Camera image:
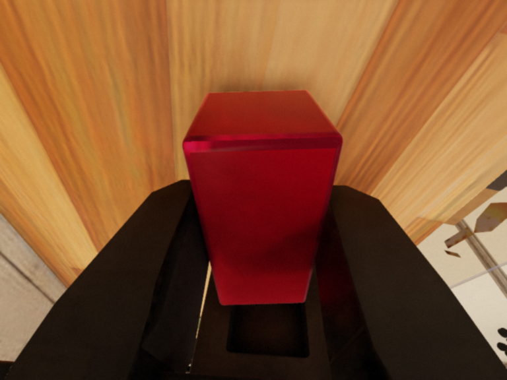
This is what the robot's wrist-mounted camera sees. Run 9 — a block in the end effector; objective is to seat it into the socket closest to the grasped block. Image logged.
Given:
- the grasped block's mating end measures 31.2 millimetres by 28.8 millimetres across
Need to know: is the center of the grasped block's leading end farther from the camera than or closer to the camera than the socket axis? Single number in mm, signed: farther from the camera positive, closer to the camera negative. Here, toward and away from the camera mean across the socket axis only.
9.4
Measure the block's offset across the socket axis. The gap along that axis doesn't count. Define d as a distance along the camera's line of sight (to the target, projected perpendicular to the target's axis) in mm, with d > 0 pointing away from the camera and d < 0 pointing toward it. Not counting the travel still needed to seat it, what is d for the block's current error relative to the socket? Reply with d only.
9.4
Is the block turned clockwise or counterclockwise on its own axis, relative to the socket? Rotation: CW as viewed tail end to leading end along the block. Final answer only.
counterclockwise
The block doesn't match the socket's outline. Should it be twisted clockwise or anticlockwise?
clockwise
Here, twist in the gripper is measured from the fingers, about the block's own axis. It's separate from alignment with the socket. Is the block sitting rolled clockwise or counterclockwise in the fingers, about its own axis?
counterclockwise
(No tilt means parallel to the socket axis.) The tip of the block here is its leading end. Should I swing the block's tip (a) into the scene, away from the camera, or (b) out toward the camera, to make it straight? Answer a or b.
a
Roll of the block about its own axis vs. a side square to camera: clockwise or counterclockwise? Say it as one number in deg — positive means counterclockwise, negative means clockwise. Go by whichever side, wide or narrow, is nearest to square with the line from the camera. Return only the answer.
2
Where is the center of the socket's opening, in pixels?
x=268, y=306
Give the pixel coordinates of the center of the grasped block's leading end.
x=260, y=265
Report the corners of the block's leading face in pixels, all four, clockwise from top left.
x=226, y=235, x=292, y=233, x=305, y=304, x=219, y=307
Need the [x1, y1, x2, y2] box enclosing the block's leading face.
[219, 233, 305, 307]
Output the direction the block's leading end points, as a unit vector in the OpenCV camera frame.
[0.02, 0.78, 0.62]
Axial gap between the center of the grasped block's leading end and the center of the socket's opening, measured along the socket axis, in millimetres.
16.1 mm
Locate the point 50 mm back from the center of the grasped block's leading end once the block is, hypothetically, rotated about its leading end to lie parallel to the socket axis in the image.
x=258, y=159
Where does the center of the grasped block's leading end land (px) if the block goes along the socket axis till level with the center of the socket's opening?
x=261, y=283
